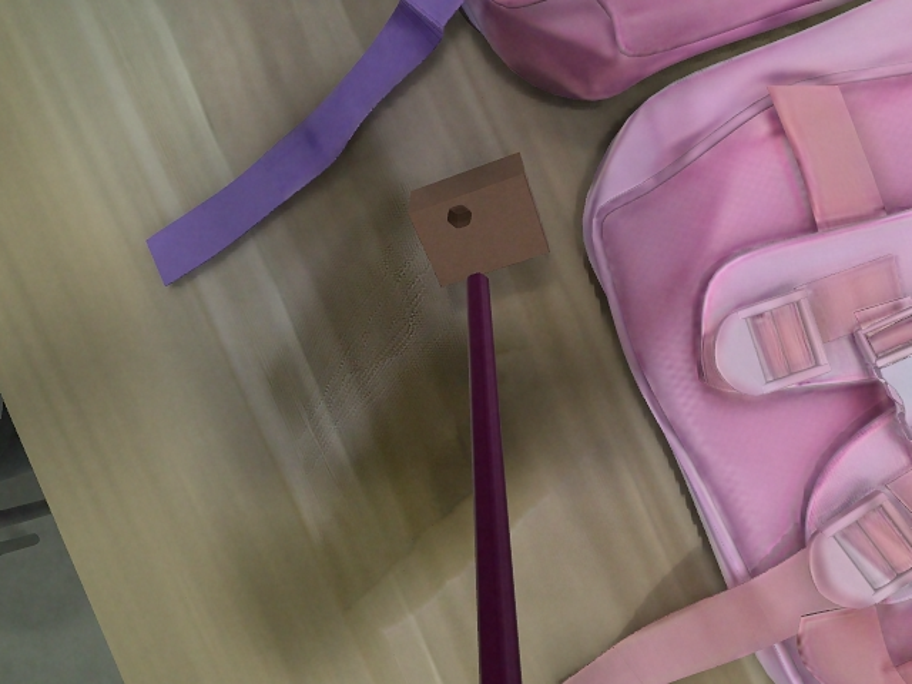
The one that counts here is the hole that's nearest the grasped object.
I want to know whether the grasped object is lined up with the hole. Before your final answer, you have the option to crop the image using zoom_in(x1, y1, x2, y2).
zoom_in(430, 150, 630, 350)
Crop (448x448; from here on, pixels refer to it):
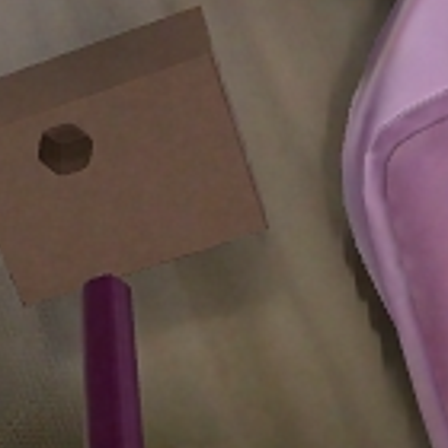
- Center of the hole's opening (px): [65, 149]
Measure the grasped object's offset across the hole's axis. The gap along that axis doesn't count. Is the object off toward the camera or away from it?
away
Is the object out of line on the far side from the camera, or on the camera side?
On the far side from the camera, 3.3 mm.
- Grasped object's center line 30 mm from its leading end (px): [112, 418]
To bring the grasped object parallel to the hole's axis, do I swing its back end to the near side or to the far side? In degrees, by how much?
Near side, 4°
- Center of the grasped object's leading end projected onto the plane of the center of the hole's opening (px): [98, 165]
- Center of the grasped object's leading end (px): [105, 294]
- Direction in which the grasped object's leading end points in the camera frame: [-0.01, -0.65, 0.76]
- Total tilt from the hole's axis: 4°
